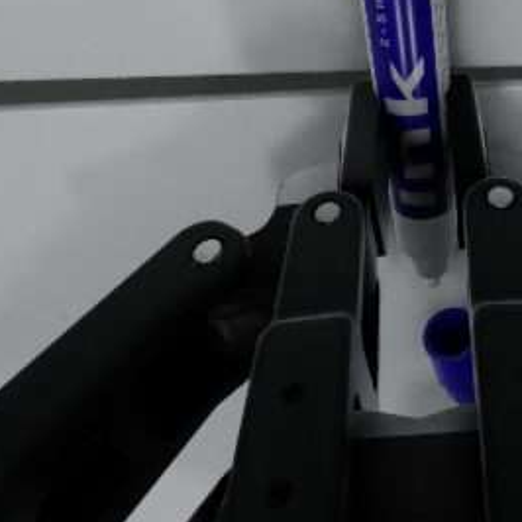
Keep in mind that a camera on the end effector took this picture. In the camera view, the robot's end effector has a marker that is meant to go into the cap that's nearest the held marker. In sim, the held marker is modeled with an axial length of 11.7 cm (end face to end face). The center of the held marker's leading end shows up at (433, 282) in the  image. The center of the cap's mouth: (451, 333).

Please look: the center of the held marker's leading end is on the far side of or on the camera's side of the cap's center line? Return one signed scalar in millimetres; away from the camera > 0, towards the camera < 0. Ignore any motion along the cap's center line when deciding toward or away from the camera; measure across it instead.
-0.2

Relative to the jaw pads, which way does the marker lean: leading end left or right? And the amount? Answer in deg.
0.1° right

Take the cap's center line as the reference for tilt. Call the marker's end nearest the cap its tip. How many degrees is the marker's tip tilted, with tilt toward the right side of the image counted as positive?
-8.7°

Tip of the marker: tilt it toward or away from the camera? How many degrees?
Toward, 2.7°

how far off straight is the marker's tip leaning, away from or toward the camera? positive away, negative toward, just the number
+2.7°

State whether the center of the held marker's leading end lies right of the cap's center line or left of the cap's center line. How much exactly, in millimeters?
0.2 mm left
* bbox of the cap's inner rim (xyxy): [428, 311, 474, 356]
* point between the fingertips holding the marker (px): (416, 108)
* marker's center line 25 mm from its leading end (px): (426, 217)
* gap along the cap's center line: 23.7 mm
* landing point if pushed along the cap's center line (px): (450, 334)
